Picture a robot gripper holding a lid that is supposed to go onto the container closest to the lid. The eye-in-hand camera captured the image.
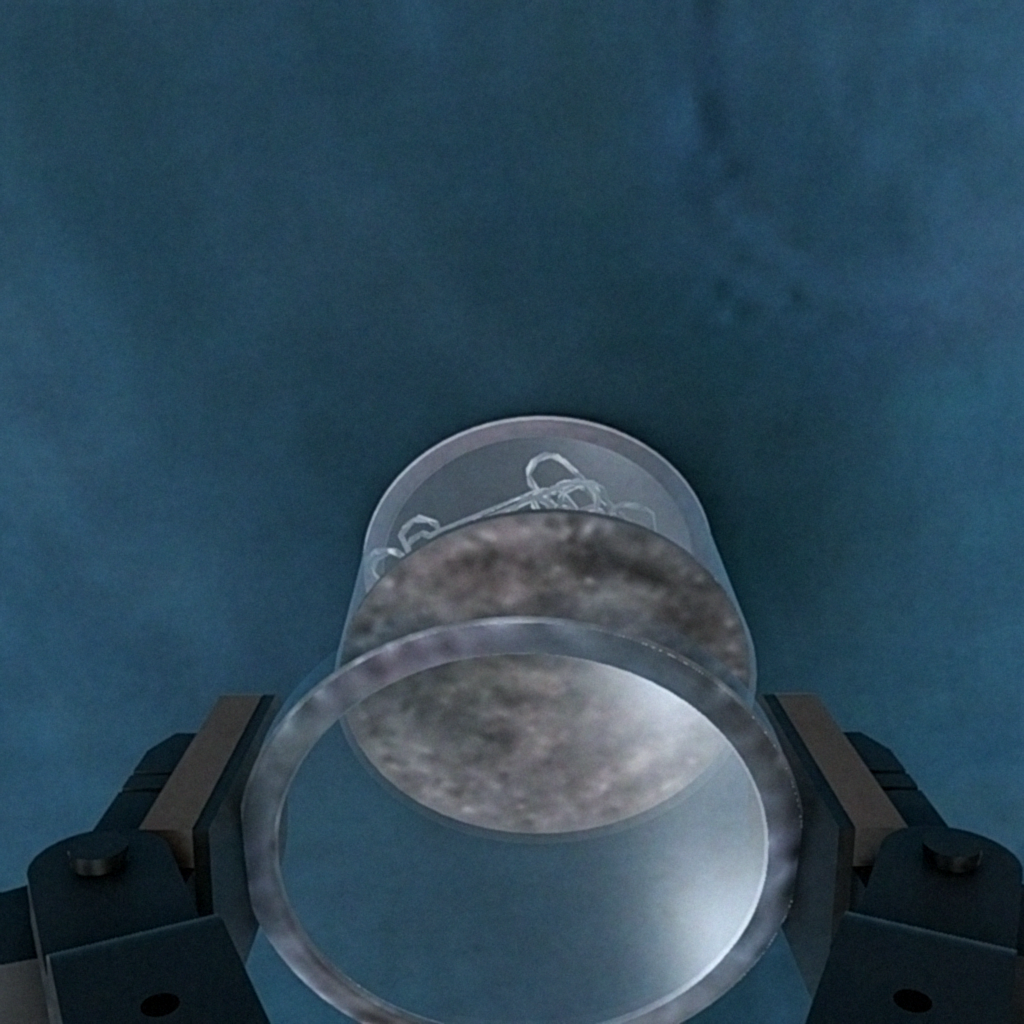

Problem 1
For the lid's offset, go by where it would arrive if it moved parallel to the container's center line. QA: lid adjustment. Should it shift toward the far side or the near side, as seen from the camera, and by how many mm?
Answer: Far side, 8 mm

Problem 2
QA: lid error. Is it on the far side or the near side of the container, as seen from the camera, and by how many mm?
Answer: Near side, 8 mm

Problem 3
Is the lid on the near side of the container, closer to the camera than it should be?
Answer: Yes

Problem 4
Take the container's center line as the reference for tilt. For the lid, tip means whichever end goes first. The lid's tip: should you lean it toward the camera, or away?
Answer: toward

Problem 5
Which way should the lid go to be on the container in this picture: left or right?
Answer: right

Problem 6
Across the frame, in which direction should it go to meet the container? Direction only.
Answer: right
